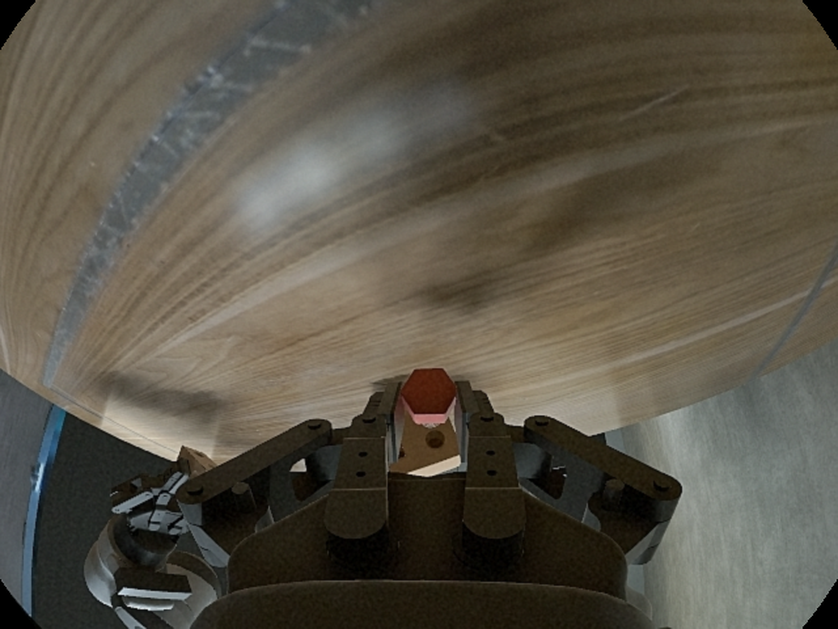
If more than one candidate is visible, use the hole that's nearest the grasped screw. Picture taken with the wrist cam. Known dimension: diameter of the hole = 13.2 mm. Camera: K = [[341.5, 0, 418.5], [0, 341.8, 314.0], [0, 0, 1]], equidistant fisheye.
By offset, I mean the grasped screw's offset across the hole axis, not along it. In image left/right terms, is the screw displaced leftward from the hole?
Yes
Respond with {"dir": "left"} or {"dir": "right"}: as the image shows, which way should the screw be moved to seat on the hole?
{"dir": "right"}
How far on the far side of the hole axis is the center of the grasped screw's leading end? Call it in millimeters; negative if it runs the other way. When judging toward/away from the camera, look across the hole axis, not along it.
-3.9
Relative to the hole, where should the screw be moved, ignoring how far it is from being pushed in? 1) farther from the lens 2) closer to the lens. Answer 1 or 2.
1
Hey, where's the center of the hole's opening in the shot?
(435, 439)
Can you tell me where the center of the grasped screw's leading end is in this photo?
(430, 416)
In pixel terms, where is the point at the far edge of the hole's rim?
(435, 430)
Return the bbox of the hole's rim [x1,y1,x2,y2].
[425, 430, 444, 448]
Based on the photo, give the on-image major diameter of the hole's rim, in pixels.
20 px
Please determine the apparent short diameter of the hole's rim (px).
18 px
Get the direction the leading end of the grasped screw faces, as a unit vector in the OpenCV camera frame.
[0.05, 0.60, 0.80]
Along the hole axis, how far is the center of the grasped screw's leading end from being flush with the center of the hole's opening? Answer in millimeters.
Unclear at this size: probably 40 to 64 mm. A closer look would settle it.
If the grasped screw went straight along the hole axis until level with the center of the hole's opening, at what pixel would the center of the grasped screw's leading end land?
(431, 444)
